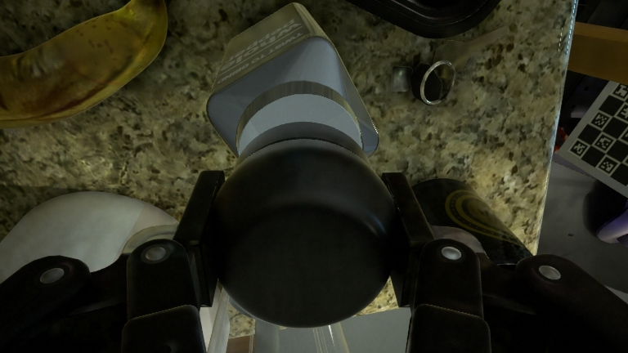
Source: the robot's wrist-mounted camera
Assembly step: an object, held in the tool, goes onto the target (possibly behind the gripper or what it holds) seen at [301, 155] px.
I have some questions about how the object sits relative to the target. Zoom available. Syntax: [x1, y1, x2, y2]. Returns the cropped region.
[160, 0, 440, 280]
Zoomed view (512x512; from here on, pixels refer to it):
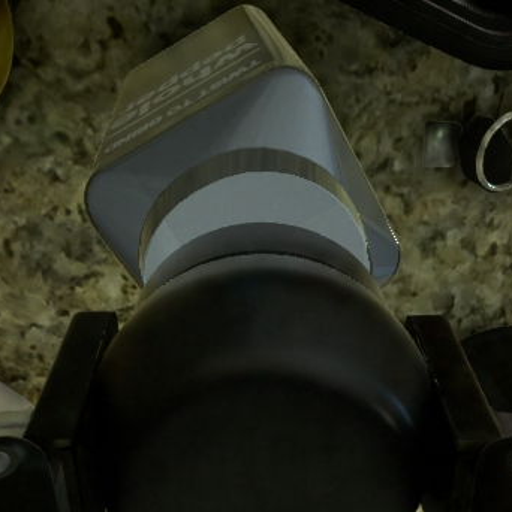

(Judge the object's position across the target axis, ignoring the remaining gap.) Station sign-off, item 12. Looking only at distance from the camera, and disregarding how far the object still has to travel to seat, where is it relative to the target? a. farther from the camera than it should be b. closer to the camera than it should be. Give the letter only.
a

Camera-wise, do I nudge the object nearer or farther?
nearer

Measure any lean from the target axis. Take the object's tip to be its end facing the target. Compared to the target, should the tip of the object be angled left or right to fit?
Left.

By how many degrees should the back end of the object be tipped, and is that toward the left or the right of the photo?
4°, toward the right.

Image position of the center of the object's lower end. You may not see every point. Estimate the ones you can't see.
[261, 340]

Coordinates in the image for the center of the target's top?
[259, 284]

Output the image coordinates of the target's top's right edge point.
[374, 262]

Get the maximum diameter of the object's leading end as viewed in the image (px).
257

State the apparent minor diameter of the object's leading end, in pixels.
222

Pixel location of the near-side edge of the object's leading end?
[238, 221]

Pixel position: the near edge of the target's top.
[238, 171]

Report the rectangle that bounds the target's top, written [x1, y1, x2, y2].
[141, 171, 373, 382]

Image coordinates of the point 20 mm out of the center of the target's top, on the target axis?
[270, 337]

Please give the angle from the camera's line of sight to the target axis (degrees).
26

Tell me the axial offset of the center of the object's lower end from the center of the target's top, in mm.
2.5

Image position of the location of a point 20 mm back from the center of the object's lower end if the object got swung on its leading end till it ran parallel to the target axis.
[272, 401]

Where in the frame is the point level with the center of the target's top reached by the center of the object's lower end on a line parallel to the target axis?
[260, 333]

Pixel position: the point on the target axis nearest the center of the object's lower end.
[260, 290]
